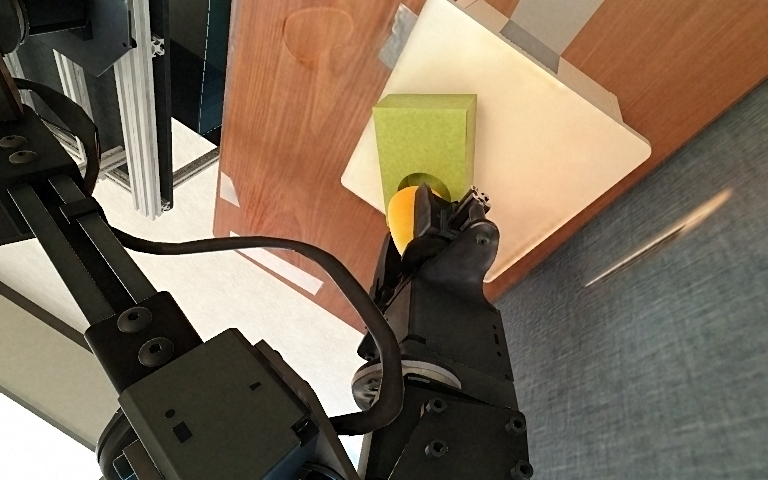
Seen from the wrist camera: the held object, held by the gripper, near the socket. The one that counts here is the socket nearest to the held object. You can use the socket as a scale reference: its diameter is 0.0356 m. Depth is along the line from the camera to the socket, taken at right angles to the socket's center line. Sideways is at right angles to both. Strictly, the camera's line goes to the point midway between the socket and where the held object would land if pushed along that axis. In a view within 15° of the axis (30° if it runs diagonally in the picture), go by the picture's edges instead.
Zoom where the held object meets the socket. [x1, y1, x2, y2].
[380, 130, 480, 230]
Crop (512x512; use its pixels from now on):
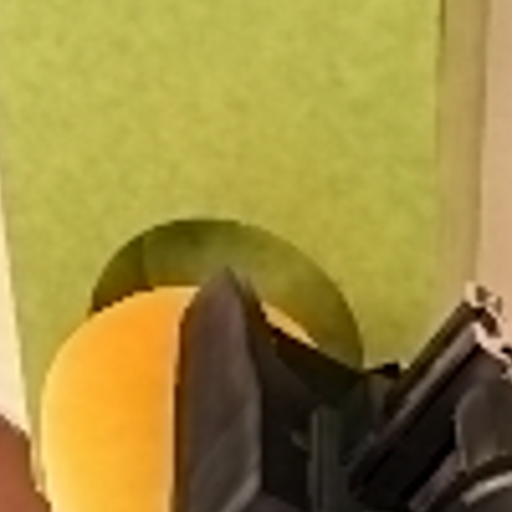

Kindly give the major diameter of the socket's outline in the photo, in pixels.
286 px

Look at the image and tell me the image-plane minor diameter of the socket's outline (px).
233 px

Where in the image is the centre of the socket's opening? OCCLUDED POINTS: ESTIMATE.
(222, 347)

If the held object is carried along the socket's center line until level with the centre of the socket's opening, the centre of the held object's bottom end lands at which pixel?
(227, 346)

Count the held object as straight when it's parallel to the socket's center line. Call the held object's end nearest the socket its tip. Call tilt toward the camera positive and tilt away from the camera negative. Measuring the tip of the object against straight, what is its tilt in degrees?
-8°

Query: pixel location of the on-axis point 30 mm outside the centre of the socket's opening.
(142, 482)

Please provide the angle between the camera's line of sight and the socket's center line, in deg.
36 degrees

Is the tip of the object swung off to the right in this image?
No.

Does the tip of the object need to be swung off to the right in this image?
Yes.

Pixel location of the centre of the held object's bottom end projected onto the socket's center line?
(184, 412)

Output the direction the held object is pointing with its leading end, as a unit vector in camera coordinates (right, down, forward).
[0.08, -0.62, 0.78]

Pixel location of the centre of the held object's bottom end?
(188, 411)
